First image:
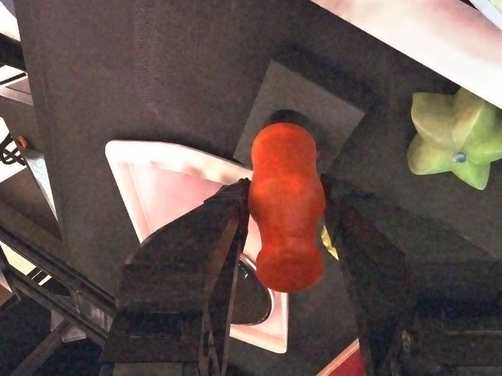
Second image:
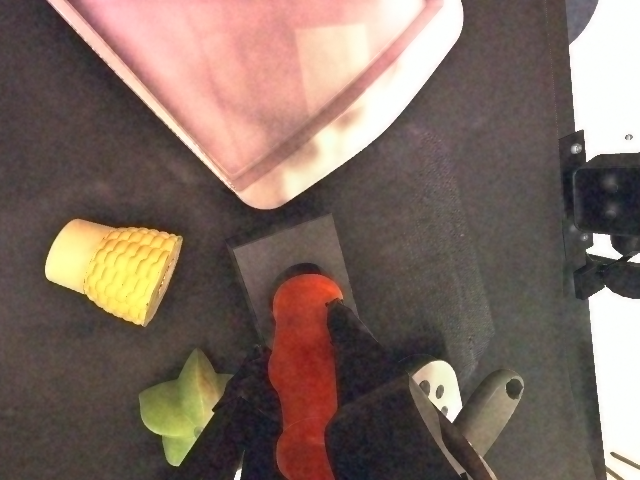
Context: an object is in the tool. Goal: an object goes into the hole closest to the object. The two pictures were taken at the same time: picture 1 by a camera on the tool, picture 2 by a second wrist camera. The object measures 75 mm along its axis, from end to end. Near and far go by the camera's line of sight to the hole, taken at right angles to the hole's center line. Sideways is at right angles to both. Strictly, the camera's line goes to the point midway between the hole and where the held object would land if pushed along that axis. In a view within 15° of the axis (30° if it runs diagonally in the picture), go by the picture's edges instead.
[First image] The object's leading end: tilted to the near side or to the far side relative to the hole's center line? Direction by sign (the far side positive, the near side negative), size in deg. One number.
13
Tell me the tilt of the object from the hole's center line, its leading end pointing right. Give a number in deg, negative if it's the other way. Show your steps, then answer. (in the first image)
Leading end at [283, 148]
50 mm back along its center line: [288, 220]
If it were straight, that would be at [234, 214]
The difference has a component of 45.9 px right
At about 2.7 px/mm, that's 45.9 / 2.7 = 17.0 mm
Its back end leans asin(17.0 / 50) = 20° that way, so its leading end points left
So: -20
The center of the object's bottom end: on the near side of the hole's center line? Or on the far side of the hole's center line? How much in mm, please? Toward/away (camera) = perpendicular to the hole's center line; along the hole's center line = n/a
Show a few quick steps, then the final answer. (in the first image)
The first image: leading end at [283, 148], hole at [291, 139]
The second image: leading end at [308, 300], hole at [301, 295]
Let g be the gap along the axis, d the offset away from the first image's camera, and s the offset to the right in the first image
s ≈ 0.0 mm
In the first image it looks 5.9 mm out along the axis: 0.58 g + 0.81 d = 5.9
In the second image it looks 3.6 mm out along the axis: 0.45 g - 0.75 d - 0.49 s = 3.6
Solving: g = 9.2 mm, d = 0.7 mm
So: 0.7 mm to the far side
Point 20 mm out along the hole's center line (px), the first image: [275, 159]
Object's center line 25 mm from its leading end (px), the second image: [309, 339]
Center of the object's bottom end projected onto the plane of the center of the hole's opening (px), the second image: [301, 294]
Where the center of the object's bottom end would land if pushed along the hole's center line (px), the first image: [290, 139]
